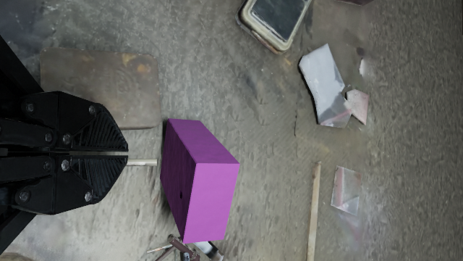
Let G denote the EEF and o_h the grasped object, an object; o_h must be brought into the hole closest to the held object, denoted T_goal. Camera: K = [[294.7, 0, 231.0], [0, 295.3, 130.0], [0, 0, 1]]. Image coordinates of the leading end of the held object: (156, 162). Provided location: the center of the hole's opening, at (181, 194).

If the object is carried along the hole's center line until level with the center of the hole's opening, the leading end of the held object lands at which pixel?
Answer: (181, 162)

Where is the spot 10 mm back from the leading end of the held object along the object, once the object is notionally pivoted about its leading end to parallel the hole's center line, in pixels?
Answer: (141, 162)

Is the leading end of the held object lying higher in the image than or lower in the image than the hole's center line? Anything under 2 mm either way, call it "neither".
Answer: Higher

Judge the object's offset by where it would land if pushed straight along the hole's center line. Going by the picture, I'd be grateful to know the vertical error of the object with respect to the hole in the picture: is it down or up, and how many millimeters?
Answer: Up, 21 mm

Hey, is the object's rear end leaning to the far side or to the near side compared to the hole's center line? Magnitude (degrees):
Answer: Can't tell exactly from this view: somewhere between 1.0° to the far side and 33.0° to the far side. I'd look again from closer, or from another side.

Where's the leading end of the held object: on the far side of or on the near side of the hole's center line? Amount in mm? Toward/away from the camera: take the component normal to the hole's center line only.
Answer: Can't tell exactly from this view: probably between 1 mm to the near side and 9 mm to the far side. I'd look again from closer, or from another side.

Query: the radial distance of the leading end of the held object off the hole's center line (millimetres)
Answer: 21 mm
